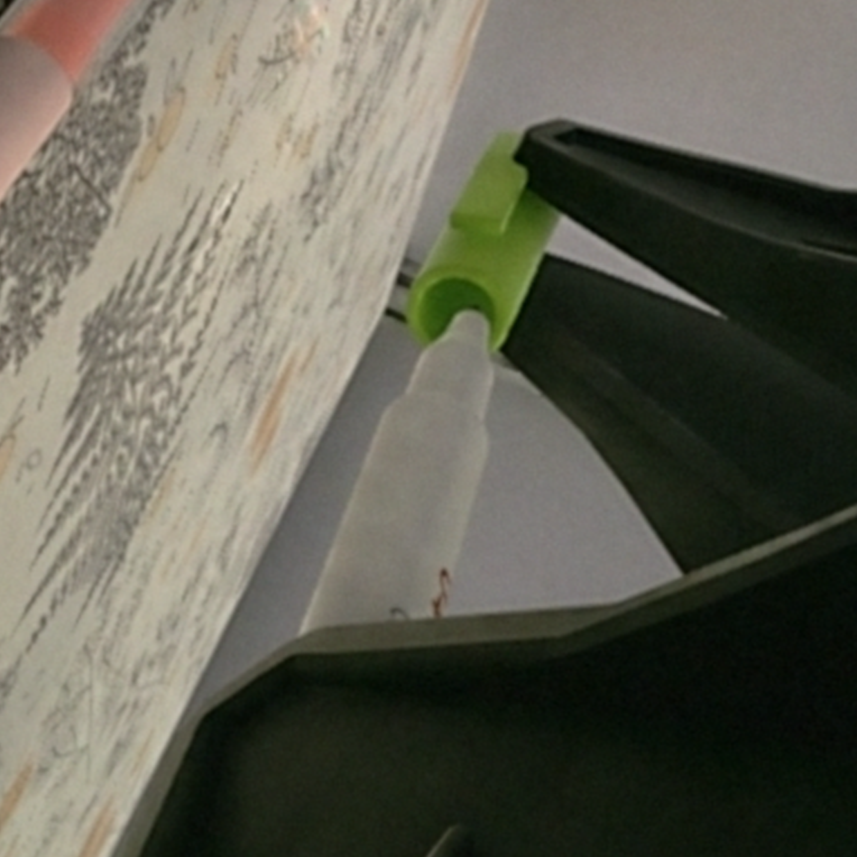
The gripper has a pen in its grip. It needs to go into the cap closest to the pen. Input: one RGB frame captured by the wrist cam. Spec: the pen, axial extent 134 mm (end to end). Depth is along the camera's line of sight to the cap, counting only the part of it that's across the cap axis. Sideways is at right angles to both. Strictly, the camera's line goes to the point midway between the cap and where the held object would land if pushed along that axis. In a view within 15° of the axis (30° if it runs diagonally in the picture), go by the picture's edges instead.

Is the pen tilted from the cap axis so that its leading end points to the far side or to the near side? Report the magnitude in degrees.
7° to the near side

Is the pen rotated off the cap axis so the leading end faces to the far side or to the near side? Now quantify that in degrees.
7° to the near side

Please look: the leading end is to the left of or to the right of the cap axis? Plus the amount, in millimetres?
2 mm right

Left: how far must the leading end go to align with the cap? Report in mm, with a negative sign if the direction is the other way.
+2

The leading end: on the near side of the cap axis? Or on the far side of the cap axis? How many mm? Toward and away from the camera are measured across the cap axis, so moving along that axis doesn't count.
3 mm to the near side

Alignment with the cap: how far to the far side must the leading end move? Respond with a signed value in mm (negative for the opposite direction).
+3

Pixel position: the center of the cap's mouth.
(457, 314)

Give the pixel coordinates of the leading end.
(477, 307)

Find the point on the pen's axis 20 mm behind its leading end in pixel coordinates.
(441, 415)

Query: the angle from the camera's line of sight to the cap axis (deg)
26

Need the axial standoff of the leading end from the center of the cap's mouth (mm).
3

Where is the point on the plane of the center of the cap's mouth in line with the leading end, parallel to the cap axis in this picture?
(482, 296)

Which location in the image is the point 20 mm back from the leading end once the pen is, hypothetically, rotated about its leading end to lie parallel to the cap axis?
(436, 389)
